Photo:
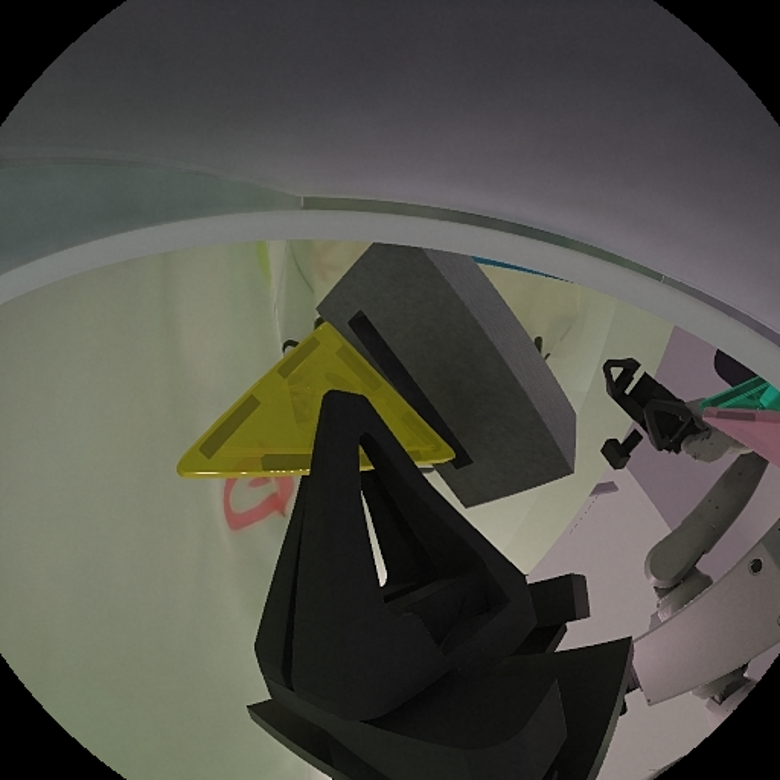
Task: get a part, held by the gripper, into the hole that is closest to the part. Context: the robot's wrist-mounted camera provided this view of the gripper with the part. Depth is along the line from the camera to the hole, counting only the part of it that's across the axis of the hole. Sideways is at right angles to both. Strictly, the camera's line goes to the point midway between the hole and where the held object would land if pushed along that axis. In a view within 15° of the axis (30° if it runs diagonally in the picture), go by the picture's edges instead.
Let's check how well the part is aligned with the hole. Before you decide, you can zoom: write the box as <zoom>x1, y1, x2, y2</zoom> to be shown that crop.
<zoom>260, 240, 560, 540</zoom>
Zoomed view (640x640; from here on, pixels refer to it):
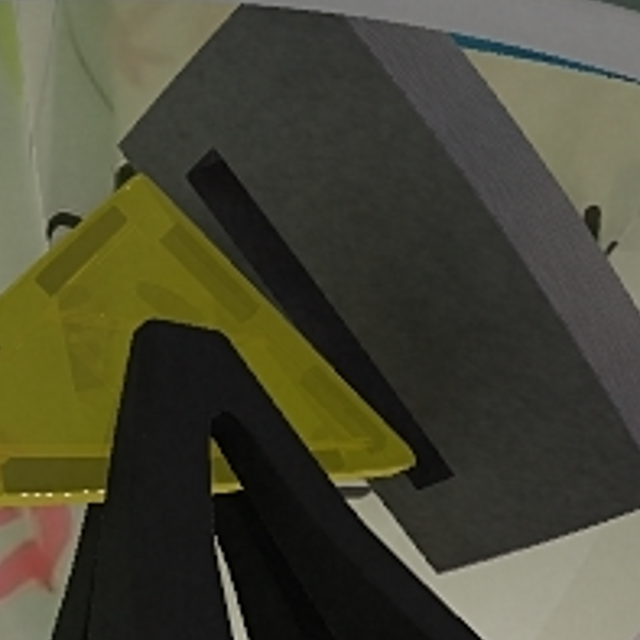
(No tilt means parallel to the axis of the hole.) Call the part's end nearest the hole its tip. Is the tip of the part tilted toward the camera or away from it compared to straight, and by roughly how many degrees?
Away from the camera, 3°
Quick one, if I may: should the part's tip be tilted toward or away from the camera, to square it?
Toward
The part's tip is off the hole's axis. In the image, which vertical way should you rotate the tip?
Down
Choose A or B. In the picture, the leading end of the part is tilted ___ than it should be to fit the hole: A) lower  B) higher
B
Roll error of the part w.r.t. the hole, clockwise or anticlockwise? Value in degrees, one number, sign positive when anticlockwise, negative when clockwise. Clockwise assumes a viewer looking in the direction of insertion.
-1
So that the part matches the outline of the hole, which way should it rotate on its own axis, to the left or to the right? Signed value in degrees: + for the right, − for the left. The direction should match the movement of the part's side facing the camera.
-1
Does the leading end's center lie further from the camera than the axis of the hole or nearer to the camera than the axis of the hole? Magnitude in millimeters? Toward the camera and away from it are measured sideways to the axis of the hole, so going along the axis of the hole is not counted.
Further, 0.2 mm
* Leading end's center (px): (278, 329)
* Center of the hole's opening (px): (321, 326)
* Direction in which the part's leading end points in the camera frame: [0.28, -0.54, 0.79]
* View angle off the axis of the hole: 37°
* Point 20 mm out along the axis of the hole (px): (266, 378)
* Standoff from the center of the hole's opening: 9.3 mm
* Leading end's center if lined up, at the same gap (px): (297, 348)
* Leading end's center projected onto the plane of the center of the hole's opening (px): (303, 308)
